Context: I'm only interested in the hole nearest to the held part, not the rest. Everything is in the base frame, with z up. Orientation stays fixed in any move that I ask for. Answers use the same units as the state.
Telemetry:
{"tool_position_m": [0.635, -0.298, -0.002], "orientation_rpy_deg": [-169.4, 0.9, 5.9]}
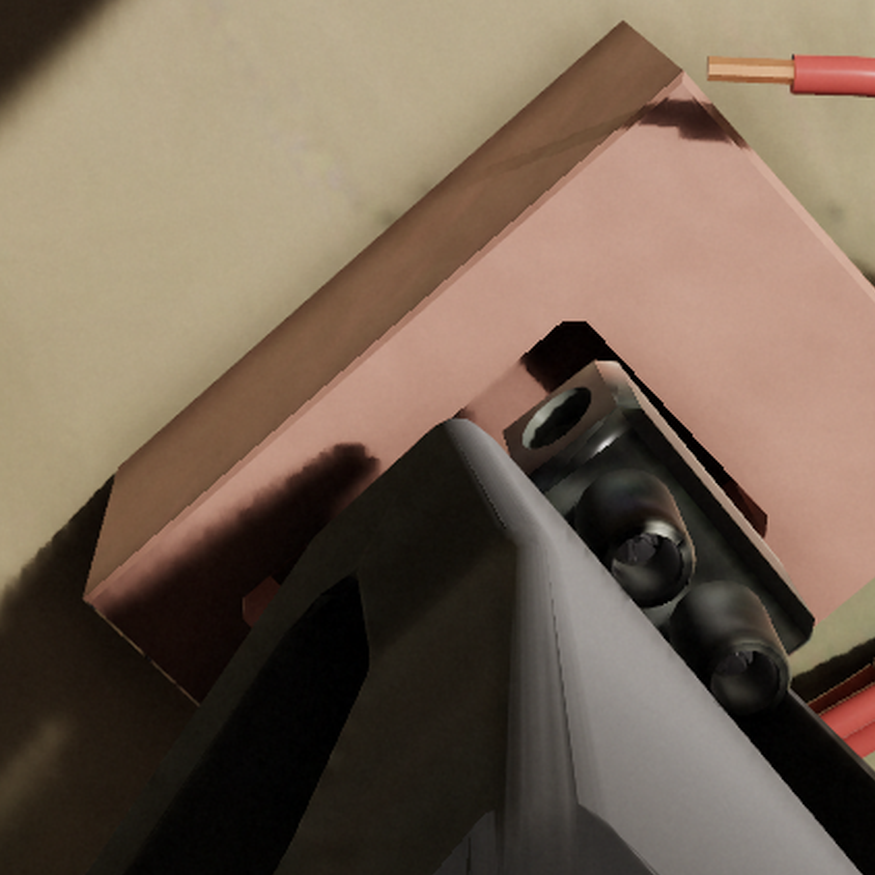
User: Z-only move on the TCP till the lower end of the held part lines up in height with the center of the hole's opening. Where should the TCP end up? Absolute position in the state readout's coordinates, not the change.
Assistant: [0.635, -0.298, -0.009]
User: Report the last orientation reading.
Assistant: [-169.4, 0.9, 5.9]
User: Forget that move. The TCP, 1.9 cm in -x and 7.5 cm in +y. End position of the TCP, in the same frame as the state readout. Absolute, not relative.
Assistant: [0.616, -0.223, -0.002]
